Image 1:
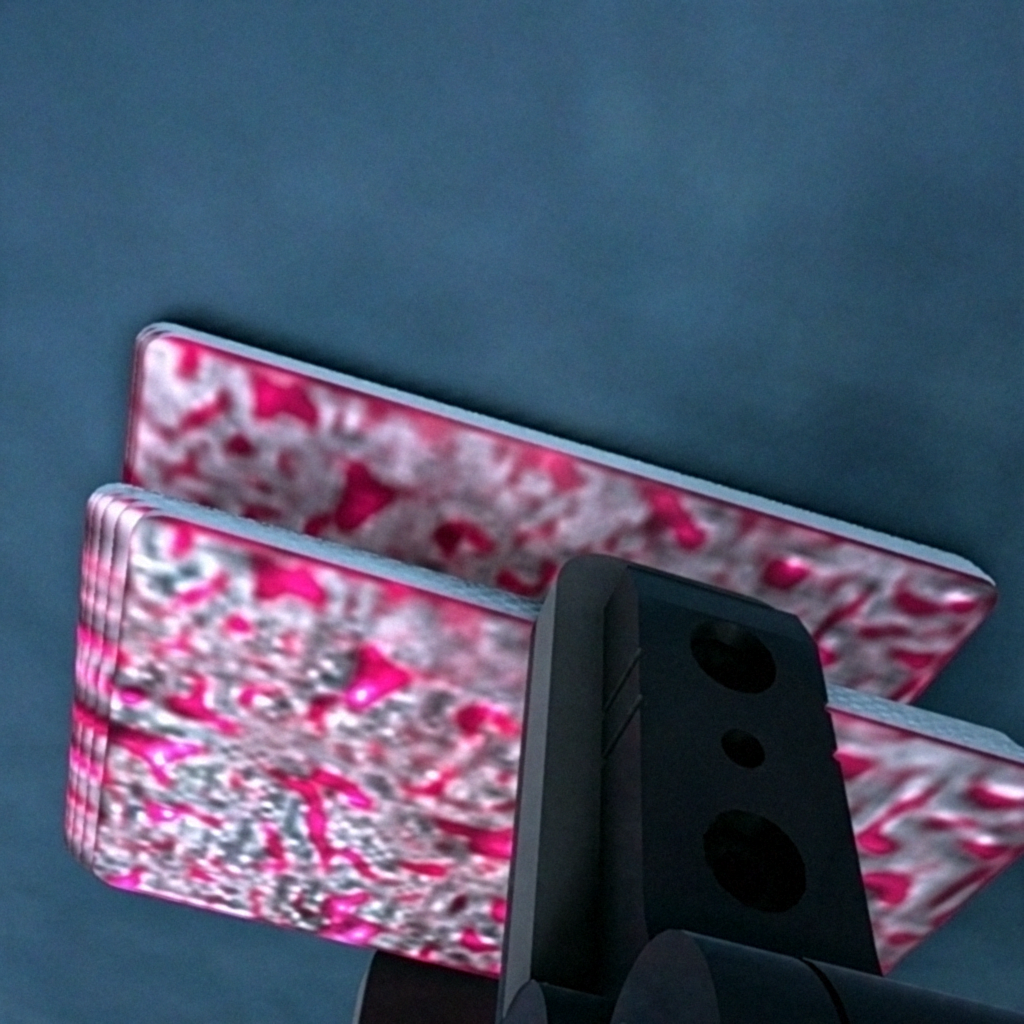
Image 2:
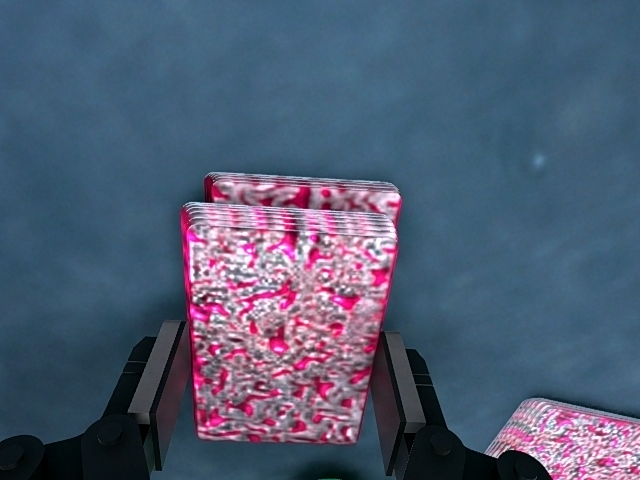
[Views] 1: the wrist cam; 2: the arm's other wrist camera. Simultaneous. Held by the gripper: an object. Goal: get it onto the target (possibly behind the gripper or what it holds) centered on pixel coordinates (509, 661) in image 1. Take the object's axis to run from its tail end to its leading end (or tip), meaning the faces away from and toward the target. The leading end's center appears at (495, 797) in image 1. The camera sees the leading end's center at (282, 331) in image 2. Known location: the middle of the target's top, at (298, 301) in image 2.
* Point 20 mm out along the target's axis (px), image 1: (493, 811)
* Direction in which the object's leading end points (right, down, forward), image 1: [0.09, -0.63, 0.77]
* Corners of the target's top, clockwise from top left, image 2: (209, 177), (404, 190), (364, 393), (215, 389)
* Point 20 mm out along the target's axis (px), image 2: (298, 340)
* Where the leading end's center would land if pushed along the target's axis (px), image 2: (283, 304)
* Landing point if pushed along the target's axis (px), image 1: (506, 693)

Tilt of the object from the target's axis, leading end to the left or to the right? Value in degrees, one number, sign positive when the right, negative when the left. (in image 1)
0.4

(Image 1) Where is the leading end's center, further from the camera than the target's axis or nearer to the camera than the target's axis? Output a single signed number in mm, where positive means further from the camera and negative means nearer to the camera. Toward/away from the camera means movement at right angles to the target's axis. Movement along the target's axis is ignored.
5.4

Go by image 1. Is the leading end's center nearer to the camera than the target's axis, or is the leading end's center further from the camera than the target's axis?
Further

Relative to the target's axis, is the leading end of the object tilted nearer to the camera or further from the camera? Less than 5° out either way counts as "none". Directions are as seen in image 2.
none
